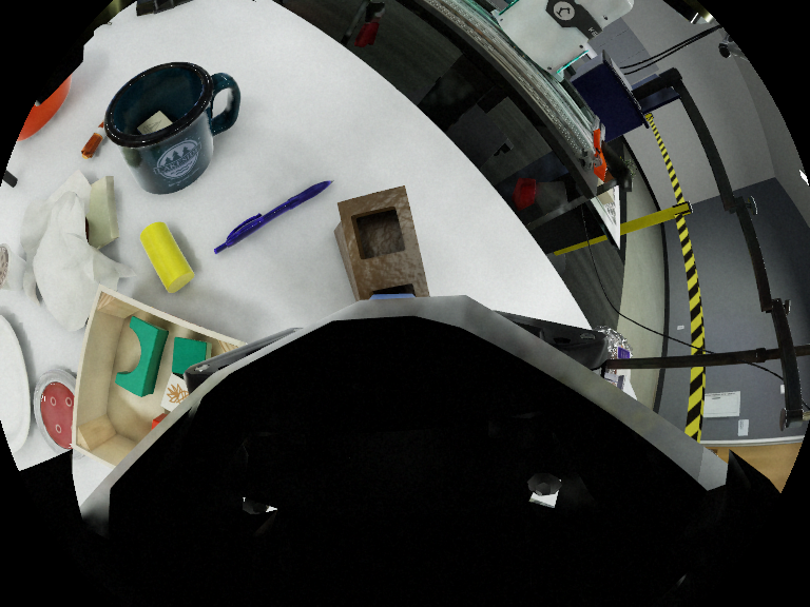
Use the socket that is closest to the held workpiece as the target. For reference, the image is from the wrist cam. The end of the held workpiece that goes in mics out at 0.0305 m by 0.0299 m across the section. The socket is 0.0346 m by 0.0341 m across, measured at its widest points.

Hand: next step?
Tilt the held workpiece's back end 4.6° left and 5.3° toward the bottom of the picture, pivoting on its leading end. Twist it 10.3° counterclockwise, as seen from its back end. Shift the held workpiece 2 mm toward the top of the picture. Then slide it straight in.
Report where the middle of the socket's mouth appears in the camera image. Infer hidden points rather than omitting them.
(395, 309)
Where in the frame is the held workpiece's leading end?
(393, 314)
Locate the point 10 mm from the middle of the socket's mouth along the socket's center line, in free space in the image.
(394, 312)
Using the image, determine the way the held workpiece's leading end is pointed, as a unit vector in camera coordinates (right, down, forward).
[-0.03, -0.10, 0.99]
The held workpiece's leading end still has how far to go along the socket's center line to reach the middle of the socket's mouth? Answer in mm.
Unclear when looking along the axis: roughly 0 to 15 mm. A look from the side would help.
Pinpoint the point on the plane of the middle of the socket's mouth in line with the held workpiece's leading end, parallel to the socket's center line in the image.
(395, 311)
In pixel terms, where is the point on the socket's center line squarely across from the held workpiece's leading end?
(394, 312)
